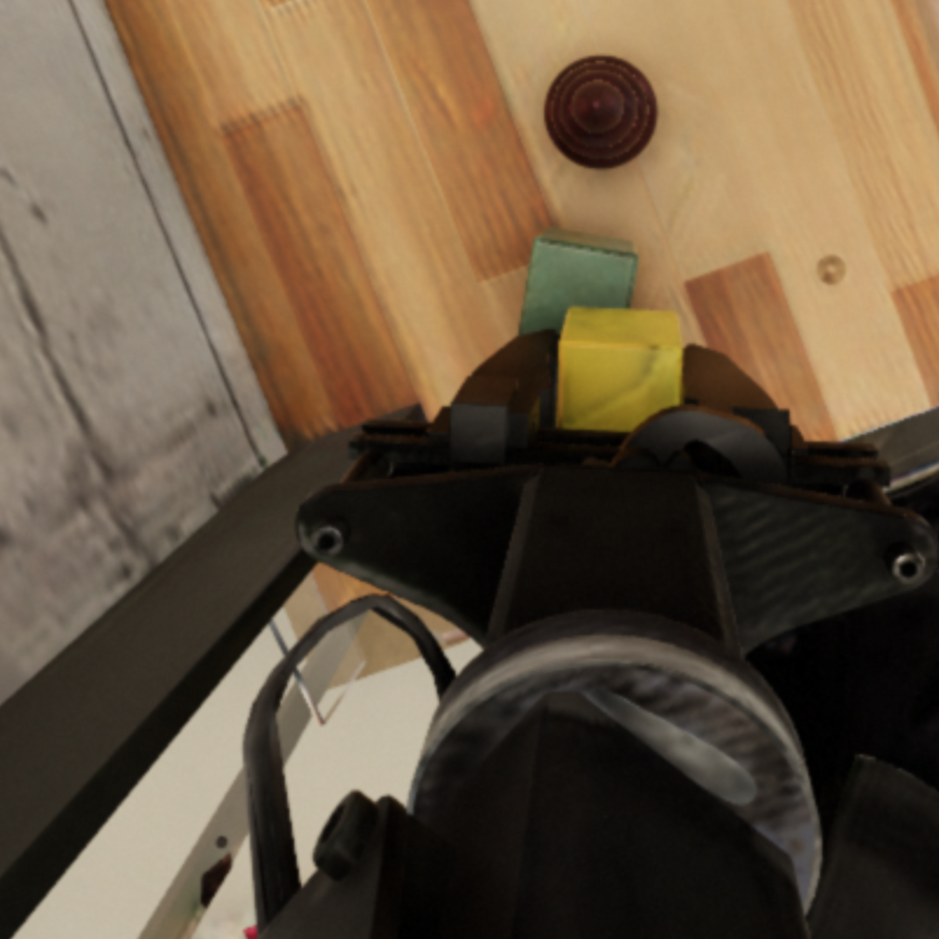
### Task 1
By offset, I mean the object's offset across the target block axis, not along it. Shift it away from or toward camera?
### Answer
Away

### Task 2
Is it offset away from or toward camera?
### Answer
Toward

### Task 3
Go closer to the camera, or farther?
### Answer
Farther.

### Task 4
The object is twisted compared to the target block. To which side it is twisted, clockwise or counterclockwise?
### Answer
Counterclockwise

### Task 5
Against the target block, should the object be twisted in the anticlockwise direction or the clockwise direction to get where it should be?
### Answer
clockwise

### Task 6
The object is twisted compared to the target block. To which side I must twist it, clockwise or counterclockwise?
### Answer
Clockwise

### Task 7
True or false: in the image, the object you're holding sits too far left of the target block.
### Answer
False

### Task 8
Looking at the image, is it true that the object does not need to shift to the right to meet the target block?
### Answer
Yes

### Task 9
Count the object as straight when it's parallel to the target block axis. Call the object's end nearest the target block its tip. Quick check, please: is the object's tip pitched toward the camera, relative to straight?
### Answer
Yes

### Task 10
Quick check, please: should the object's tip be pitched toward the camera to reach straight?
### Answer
No

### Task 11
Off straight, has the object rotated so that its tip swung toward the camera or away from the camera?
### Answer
Toward the camera
